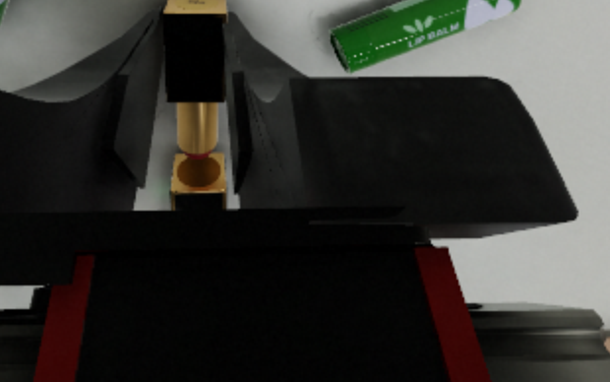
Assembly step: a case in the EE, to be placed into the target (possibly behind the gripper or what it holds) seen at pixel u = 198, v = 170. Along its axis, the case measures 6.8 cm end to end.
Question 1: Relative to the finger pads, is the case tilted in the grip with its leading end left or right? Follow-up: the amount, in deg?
0°
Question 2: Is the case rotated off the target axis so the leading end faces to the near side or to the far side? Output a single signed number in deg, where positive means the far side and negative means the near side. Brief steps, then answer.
Leading end at [197, 150]
50 mm back along its center line: [196, 45]
If it were straight, that would be at [193, 44]
The difference has a component of 1.9 px to the near side
At about 1.0 px/mm, that's 1.9 / 1.0 = 1.9 mm
Its back end leans asin(1.9 / 50) = 2° that way, so its leading end points to the far side
So: 2
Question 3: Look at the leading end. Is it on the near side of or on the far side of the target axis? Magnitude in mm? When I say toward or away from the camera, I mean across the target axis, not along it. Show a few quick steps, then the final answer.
Leading end at [197, 150], target at [198, 170]
Gap along the axis ≈ 7.9 mm
Pushed straight in, it lands at [198, 165]
Its miss has a component of 5.1 px to the far side
Scale that way ≈ 1.65 px/mm
Offset = 5.1 / 1.65 = 3.1 mm
So: 3.1 mm to the far side
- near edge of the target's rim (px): [199, 187]
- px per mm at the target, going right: 2.3
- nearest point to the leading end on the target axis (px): [198, 155]
